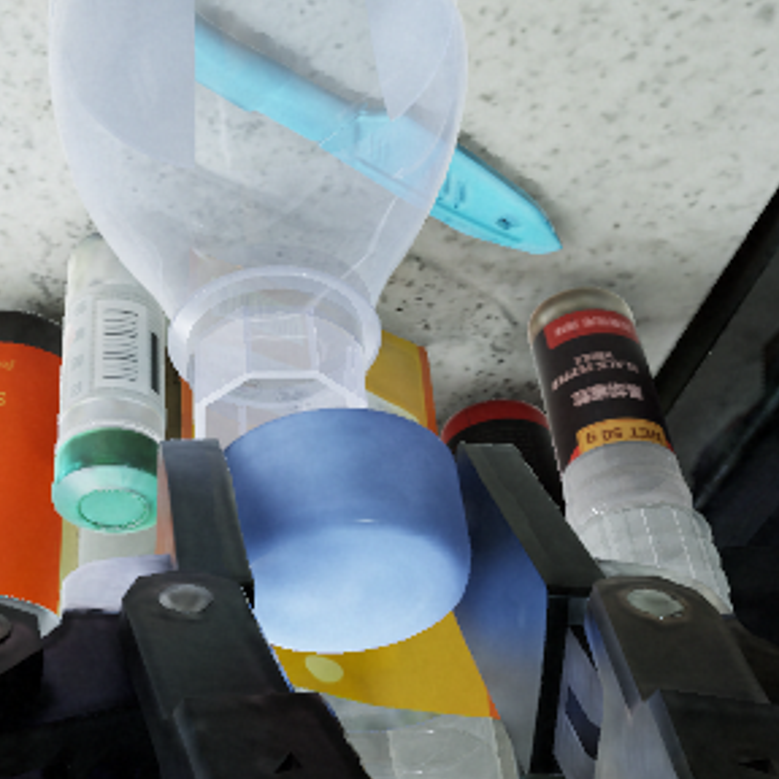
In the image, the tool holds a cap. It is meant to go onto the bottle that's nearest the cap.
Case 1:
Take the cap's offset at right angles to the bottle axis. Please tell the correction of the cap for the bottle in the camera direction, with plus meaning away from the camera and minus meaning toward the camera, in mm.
+16 mm
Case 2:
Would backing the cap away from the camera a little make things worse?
No
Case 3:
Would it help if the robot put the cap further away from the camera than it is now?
Yes
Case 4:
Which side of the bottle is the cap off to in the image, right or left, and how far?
Right, 6 mm
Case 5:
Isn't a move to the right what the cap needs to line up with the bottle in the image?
No
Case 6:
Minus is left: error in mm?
6 mm
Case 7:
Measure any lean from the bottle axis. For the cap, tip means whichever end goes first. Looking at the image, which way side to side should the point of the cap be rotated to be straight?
Right
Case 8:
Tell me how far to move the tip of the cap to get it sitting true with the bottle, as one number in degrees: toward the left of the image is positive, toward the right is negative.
-2°
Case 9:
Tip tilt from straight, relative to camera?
2° away from the camera.
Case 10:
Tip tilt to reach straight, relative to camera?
2° toward the camera.
